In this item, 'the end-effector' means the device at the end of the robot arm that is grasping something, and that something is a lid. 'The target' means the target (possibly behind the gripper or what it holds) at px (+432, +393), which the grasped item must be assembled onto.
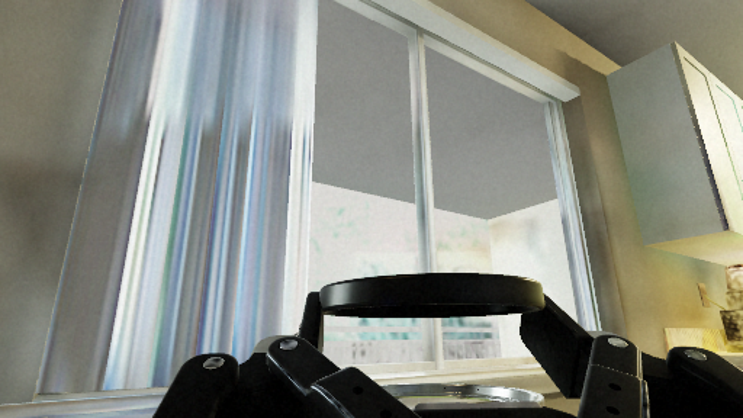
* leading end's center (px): (428, 313)
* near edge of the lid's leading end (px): (427, 304)
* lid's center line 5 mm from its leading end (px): (427, 299)
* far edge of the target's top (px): (432, 383)
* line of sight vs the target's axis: 83.5°
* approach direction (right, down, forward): [0.01, 0.95, -0.31]
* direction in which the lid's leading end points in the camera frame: [0.01, 0.95, -0.31]
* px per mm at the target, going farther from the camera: 0.3
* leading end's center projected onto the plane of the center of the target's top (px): (432, 395)
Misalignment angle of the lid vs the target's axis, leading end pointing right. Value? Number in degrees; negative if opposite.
-0.1
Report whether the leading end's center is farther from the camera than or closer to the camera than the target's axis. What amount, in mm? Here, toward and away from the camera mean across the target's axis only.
Unclear from this view: probably between 10.0 mm closer and 8.0 mm farther. I'd look again from closer, or from another side.
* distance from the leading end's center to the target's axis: 5.2 mm
